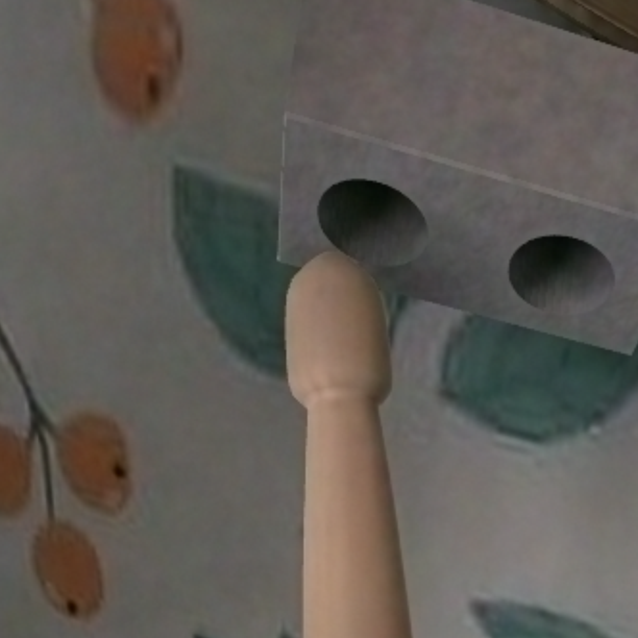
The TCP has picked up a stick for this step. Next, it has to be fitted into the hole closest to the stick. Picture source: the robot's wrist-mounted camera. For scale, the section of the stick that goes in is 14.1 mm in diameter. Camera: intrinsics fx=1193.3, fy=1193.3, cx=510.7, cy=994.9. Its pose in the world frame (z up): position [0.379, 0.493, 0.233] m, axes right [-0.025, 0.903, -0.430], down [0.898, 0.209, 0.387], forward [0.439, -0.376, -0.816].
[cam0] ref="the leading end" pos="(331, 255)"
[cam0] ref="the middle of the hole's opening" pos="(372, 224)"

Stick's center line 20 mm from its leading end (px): (341, 413)
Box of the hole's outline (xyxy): [317, 179, 428, 266]
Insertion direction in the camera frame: [0.12, -0.99, 0.13]
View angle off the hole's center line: 51 degrees
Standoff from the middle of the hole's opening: 6 mm
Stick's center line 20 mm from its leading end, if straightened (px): (311, 394)
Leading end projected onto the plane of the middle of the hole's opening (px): (337, 217)
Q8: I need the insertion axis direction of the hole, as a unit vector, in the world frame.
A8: [-0.83, -0.15, -0.53]
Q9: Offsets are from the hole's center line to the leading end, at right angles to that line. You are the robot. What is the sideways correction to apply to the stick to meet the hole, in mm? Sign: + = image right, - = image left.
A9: +5 mm
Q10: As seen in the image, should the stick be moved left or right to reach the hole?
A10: Right
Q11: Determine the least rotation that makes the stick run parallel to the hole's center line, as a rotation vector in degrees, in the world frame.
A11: [4, -16, -2]
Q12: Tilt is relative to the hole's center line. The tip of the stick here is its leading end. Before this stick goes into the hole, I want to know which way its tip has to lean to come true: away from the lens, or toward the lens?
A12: Away from the lens
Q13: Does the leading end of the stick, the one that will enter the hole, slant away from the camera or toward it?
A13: toward
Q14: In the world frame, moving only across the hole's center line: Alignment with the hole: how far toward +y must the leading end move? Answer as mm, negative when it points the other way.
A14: 4
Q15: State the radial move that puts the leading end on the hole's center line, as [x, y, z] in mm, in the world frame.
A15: [0.6, 4.2, -2.2]
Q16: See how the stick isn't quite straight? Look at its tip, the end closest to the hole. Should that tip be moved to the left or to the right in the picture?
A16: Right
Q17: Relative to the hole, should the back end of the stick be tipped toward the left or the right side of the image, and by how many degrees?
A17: Toward the left side, 12 degrees
